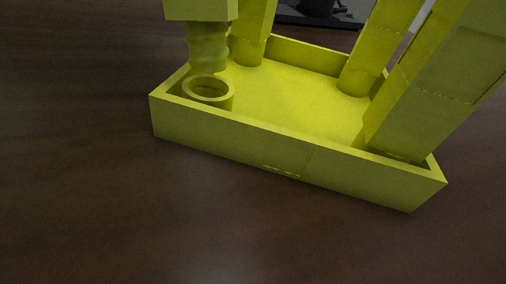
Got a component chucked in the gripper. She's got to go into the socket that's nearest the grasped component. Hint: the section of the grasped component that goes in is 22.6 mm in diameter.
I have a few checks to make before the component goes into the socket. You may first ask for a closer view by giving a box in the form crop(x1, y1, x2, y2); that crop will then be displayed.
crop(110, 0, 270, 160)
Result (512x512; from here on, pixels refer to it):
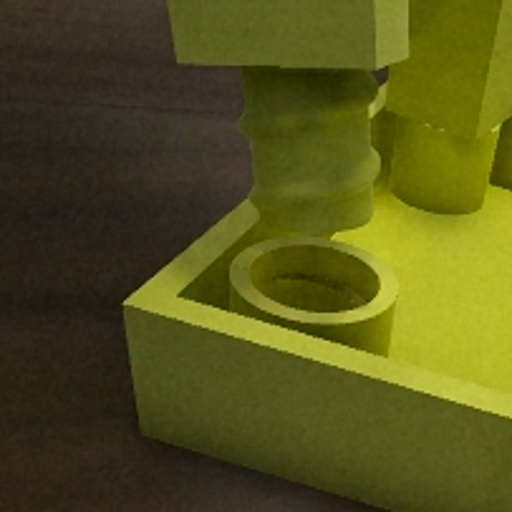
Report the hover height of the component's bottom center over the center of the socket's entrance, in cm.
1.21
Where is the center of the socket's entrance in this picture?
(316, 277)
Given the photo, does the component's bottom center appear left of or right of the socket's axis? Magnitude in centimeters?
0.05 cm left
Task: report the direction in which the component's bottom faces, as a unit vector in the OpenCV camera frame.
[-0.02, 0.85, 0.52]
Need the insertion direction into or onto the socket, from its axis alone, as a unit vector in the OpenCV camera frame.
[-0.18, 0.72, 0.67]
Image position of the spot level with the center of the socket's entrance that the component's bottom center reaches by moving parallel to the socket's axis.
(313, 278)
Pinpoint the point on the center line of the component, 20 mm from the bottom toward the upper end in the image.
(306, 96)
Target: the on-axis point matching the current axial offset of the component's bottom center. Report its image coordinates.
(319, 218)
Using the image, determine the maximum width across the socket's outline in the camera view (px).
131
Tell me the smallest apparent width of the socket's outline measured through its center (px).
66
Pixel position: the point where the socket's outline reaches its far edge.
(317, 245)
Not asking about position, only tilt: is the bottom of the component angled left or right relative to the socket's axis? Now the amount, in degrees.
8° right
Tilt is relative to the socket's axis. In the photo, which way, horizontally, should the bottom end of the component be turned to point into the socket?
Left
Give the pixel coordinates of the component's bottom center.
(316, 219)
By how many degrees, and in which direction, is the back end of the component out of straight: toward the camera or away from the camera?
12°, away from the camera
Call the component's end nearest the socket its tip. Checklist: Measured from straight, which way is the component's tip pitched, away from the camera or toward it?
The tip is pitched 12° toward the camera.
